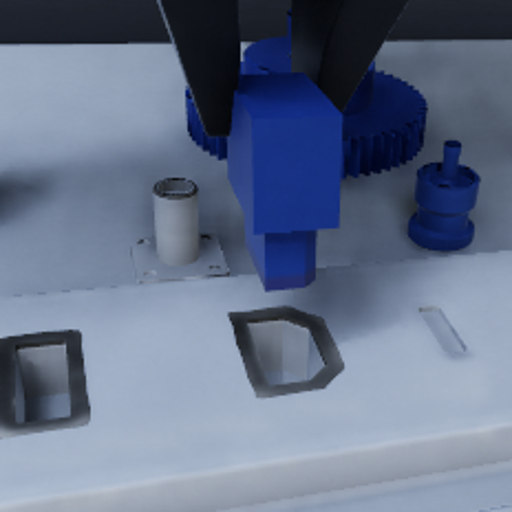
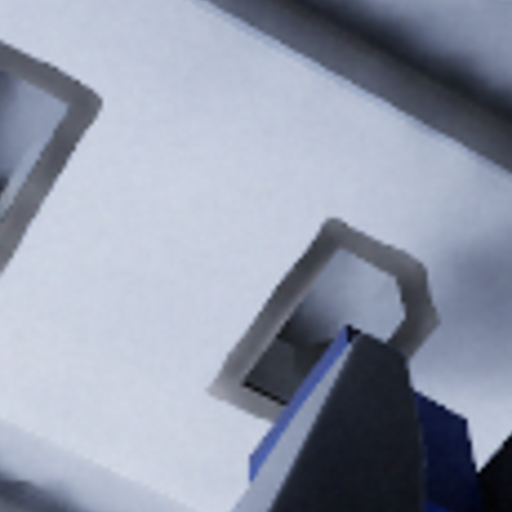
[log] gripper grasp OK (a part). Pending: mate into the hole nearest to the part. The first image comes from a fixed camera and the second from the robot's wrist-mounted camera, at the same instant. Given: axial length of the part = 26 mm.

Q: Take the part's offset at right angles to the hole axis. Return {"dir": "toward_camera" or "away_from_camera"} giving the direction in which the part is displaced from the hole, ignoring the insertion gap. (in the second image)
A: {"dir": "toward_camera"}

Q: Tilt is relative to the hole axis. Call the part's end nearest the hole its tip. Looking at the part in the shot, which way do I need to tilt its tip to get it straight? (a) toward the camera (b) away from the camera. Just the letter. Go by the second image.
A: a

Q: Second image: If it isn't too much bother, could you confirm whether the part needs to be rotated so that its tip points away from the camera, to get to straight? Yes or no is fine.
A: No

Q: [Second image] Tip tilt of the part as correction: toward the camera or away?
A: As correction, the tip should be tilted 3° toward the camera.
